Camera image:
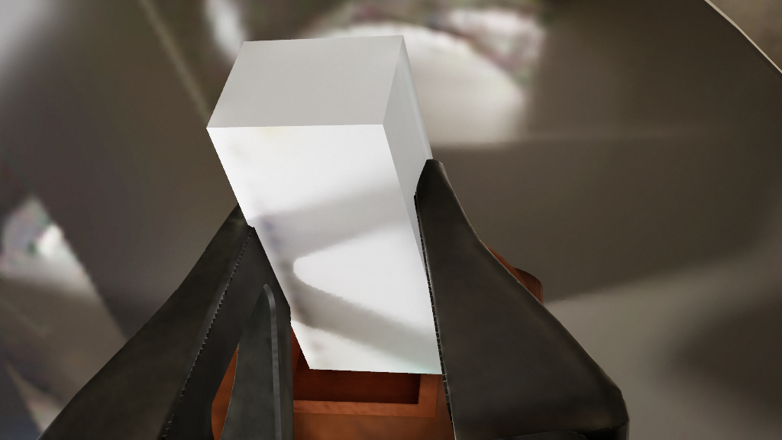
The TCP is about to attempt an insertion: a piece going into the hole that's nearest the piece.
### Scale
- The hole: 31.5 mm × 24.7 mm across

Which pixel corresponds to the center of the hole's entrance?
x=350, y=351
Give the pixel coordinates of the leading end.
x=389, y=324
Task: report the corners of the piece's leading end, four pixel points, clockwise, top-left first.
x=331, y=280, x=464, y=282, x=454, y=374, x=309, y=368
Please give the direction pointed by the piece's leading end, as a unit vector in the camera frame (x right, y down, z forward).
[0.15, 0.69, 0.71]
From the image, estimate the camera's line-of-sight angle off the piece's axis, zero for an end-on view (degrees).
38°
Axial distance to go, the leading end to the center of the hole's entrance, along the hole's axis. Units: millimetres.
1.9 mm
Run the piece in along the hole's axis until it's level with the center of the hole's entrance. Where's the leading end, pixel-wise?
x=390, y=329
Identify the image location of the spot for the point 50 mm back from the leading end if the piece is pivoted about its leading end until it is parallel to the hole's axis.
x=354, y=153
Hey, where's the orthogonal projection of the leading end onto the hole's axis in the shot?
x=348, y=346
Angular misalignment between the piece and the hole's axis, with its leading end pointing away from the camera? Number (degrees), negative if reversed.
-1
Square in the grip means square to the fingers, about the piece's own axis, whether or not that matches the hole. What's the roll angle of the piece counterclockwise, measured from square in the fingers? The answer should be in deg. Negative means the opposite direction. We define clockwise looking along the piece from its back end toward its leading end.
-12
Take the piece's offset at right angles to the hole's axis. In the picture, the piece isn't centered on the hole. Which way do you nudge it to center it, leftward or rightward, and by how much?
Leftward, 9.4 mm
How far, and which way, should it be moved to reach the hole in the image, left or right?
9.4 mm left
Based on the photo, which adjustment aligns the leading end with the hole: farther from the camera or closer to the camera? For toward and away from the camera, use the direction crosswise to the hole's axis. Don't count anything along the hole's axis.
Closer
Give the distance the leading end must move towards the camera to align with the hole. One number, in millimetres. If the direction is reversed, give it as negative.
+3.1
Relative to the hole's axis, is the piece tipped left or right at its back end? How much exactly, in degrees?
Left, 1°
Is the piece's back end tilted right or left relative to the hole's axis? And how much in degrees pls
Left, 1°
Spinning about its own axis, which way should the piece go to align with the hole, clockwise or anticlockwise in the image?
It should go anticlockwise.
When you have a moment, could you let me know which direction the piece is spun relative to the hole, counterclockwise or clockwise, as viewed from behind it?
Clockwise
